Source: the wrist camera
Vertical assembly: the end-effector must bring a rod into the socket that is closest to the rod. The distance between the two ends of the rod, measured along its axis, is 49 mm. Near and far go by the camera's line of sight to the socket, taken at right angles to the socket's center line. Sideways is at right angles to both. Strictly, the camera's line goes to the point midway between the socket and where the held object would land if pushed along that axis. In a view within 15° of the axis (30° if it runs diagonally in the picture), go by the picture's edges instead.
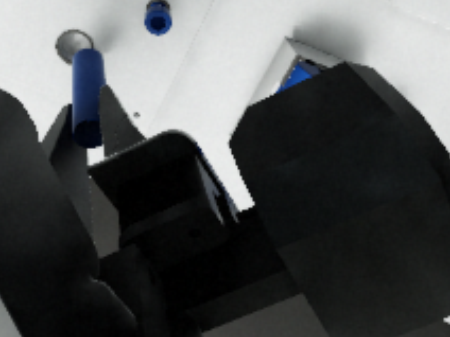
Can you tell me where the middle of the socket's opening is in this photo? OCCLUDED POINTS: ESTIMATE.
(74, 47)
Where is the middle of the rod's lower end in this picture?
(87, 60)
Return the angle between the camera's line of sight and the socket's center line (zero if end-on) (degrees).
28
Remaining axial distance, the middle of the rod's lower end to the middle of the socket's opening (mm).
9.4 mm
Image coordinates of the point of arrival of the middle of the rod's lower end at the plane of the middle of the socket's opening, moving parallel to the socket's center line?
(90, 52)
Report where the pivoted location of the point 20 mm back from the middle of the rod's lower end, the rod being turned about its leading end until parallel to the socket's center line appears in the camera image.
(80, 80)
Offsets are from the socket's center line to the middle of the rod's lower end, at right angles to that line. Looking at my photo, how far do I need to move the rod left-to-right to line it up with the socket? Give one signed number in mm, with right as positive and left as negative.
-8.6 mm
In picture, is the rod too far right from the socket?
Yes
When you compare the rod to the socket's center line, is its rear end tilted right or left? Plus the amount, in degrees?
14° right
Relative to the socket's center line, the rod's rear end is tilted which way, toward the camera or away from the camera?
away
